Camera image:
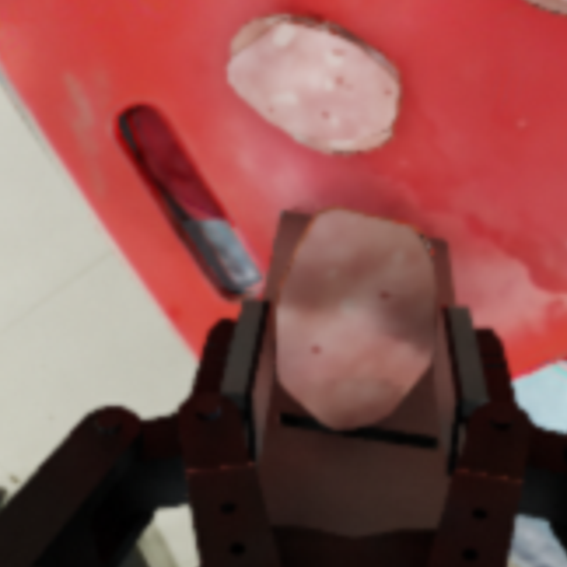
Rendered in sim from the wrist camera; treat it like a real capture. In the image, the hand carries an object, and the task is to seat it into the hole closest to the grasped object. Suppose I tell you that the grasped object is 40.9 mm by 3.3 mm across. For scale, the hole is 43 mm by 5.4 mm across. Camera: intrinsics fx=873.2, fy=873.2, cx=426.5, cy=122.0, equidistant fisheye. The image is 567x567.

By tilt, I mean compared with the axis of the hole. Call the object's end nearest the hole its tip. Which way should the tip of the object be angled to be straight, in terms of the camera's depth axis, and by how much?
Toward the camera, 2.7°

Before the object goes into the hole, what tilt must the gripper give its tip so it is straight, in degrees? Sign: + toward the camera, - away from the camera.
+2.7°

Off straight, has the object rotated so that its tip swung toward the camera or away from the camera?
Away from the camera

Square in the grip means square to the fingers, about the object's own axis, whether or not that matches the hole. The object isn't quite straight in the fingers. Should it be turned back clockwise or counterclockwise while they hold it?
It should be turned back clockwise, 19.4 degrees.

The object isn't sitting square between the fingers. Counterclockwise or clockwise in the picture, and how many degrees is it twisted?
Counterclockwise, 19.4°

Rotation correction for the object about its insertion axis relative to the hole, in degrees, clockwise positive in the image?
+20.1

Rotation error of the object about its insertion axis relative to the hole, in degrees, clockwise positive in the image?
-20.1

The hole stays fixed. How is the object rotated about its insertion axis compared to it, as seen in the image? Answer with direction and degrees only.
counterclockwise 20.1 degrees

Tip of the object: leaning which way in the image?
Right

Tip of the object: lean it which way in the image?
Left

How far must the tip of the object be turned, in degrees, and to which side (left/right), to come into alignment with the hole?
12.7 degrees, left
